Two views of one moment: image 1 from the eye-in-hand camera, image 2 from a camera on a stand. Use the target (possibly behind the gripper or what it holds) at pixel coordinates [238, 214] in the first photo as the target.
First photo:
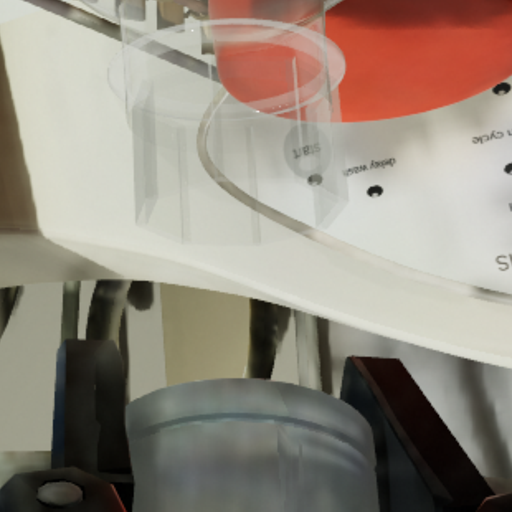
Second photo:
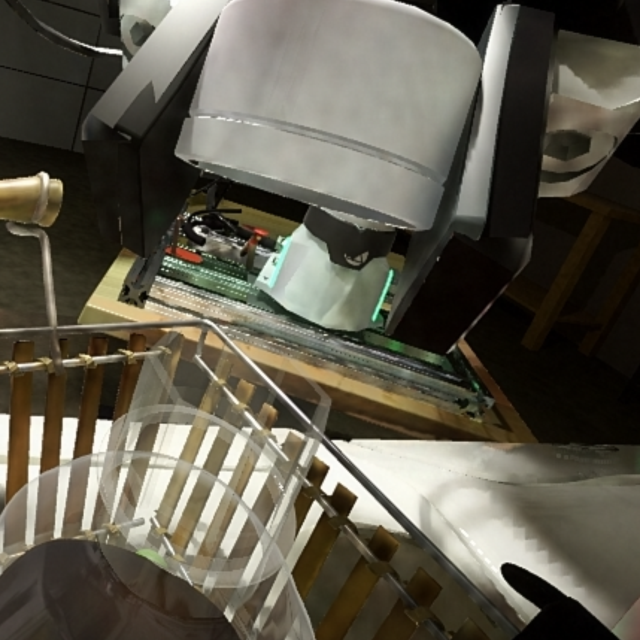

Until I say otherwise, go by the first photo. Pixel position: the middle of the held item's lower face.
[238, 438]
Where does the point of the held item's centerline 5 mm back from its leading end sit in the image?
[240, 478]
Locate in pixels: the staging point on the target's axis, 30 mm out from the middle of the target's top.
[254, 458]
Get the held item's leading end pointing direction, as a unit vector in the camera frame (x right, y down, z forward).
[0.06, -0.80, 0.60]
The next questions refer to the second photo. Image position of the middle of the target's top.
[239, 376]
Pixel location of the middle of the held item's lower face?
[295, 193]
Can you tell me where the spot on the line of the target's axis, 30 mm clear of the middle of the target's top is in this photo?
[316, 172]
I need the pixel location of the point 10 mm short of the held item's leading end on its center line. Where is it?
[321, 112]
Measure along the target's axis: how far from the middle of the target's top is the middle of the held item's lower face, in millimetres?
27.2 mm
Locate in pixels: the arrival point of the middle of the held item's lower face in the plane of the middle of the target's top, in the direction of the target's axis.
[226, 382]
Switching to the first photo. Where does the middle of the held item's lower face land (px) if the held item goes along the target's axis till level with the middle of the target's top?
[225, 221]
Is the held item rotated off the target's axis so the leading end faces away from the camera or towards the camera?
away
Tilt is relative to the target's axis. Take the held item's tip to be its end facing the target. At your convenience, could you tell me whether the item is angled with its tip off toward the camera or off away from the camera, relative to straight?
Away
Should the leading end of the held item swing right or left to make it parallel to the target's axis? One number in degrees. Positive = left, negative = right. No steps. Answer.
1
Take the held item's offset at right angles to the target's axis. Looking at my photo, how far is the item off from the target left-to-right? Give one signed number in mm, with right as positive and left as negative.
-1.7 mm
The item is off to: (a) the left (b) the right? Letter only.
a
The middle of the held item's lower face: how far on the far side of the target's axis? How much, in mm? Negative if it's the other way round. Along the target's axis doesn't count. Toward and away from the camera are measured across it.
2.6
